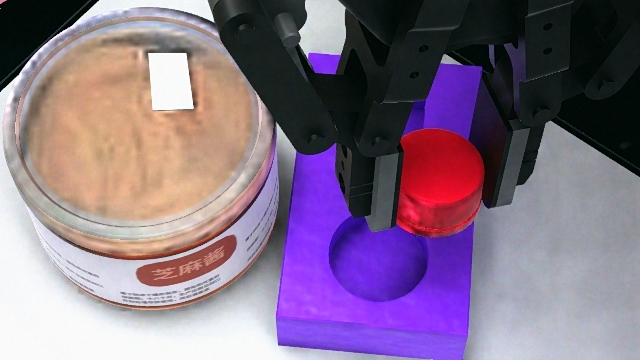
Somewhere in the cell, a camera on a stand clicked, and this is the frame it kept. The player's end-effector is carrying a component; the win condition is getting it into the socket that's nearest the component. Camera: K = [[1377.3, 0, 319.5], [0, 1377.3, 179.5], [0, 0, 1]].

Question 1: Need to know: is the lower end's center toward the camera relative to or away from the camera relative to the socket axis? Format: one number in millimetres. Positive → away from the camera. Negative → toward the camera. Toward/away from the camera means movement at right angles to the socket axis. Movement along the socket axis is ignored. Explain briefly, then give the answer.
Lower end at (431, 196), socket at (378, 254)
Gap along the axis ≈ 37.1 mm
Pushed straight in, it lands at (423, 250)
Its miss has a component of 9.2 px away from the camera
Scale that way ≈ 2.8 px/mm
Offset = 9.2 / 2.8 = 3.3 mm
So: 3.3
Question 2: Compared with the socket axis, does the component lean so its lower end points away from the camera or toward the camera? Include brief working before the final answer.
Lower end at (431, 196)
10 mm back along its center line: (434, 175)
If it were straight, that would be at (433, 180)
The difference has a component of 5.7 px away from the camera
At about 2.99 px/mm, that's 5.7 / 2.99 = 1.9 mm
Its upper end leans asin(1.9 / 10) = 11° that way, so its lower end points toward the camera
So: toward
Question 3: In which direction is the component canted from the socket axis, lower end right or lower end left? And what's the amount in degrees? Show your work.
Lower end at (431, 196)
10 mm back along its center line: (434, 175)
If it were straight, that would be at (433, 180)
The difference has a component of 0.3 px right
At about 3.42 px/mm, that's 0.3 / 3.42 = 0.1 mm
Its upper end leans asin(0.1 / 10) = 1° that way, so its lower end points left
So: left, 1°
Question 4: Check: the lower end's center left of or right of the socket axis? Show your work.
Lower end at (431, 196), socket at (378, 254)
Gap along the axis ≈ 37.1 mm
Pushed straight in, it lands at (423, 250)
Its miss has a component of 44.1 px right
Scale that way ≈ 3.1 px/mm
Offset = 44.1 / 3.1 = 14.2 mm
So: right
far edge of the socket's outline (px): (384, 208)
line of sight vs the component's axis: 39°
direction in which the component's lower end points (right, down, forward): [-0.03, 0.63, 0.77]
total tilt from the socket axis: 11°
